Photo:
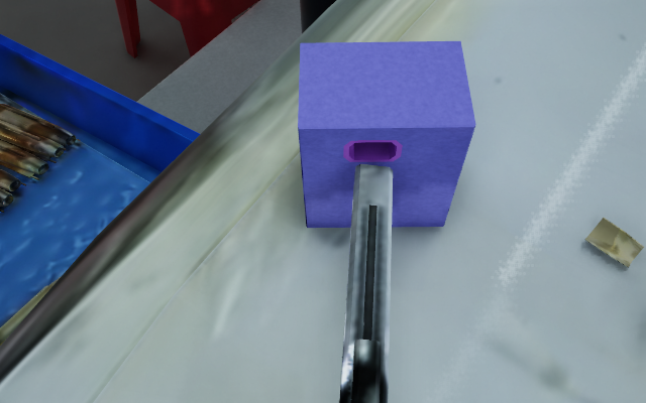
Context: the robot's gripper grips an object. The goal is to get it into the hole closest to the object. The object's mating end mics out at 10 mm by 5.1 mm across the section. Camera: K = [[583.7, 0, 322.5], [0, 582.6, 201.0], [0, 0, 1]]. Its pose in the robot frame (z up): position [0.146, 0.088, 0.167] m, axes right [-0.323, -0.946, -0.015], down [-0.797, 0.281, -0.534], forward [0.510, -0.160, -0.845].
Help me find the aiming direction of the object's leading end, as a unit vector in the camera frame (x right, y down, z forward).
[0.09, -0.81, 0.58]
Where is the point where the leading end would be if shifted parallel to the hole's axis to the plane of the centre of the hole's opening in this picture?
(372,154)
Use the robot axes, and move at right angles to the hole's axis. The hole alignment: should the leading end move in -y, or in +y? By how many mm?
0.1 mm +y
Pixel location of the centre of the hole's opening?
(372,151)
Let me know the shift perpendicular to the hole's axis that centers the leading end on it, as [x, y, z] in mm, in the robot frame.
[0.0, 0.1, 1.6]
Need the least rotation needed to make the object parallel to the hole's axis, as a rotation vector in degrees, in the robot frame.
[-1, -3, 5]
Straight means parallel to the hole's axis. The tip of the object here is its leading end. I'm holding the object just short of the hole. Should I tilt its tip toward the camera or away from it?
Toward the camera.
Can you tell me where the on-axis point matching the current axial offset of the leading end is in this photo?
(373,167)
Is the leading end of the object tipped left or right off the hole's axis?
Right
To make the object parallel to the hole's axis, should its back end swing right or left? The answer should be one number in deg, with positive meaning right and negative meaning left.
5
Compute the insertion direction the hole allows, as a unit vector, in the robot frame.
[0.95, -0.32, 0.00]
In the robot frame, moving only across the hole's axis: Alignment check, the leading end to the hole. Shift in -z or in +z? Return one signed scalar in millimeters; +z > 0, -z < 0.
1.6
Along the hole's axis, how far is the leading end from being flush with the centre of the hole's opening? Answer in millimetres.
5.5 mm
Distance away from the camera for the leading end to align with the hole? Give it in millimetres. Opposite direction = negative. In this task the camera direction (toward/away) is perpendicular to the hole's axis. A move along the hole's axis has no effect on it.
-1.6
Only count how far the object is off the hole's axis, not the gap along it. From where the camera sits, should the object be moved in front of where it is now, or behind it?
in front
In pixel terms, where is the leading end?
(373,171)
